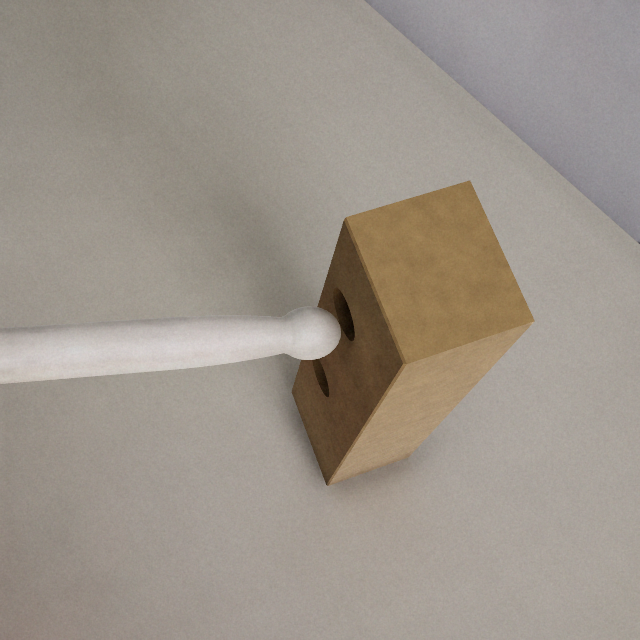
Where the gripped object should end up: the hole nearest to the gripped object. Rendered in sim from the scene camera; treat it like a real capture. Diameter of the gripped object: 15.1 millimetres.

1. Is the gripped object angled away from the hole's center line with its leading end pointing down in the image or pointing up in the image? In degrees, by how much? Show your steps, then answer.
Leading end at (339, 330)
50 mm back along its center line: (165, 343)
If it were straight, that would be at (170, 385)
The difference has a component of 41.1 px up in the image
At about 3.69 px/mm, that's 41.1 / 3.69 = 11.1 mm
Its tail end leans asin(11.1 / 50) = 13° that way, so its leading end points down in the image
So: 13 degrees down
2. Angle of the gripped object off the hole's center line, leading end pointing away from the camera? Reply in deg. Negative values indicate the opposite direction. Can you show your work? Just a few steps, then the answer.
If it were straight, the gripped object would be seen about 77° from end-on
It's seen about 69° from end-on
Its tail end leans 77 - 69 = 8° closer to the camera, so its leading end points farther from the camera
So: +8
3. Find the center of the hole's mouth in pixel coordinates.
(343, 314)
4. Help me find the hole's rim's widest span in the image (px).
56
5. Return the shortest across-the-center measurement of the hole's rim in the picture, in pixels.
14
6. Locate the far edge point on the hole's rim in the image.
(337, 316)
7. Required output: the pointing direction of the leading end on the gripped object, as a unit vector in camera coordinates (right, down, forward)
[0.94, -0.06, 0.34]
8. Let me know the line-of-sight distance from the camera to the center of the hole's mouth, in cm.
28.1 cm
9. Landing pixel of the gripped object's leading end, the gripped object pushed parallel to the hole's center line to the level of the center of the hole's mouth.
(345, 329)
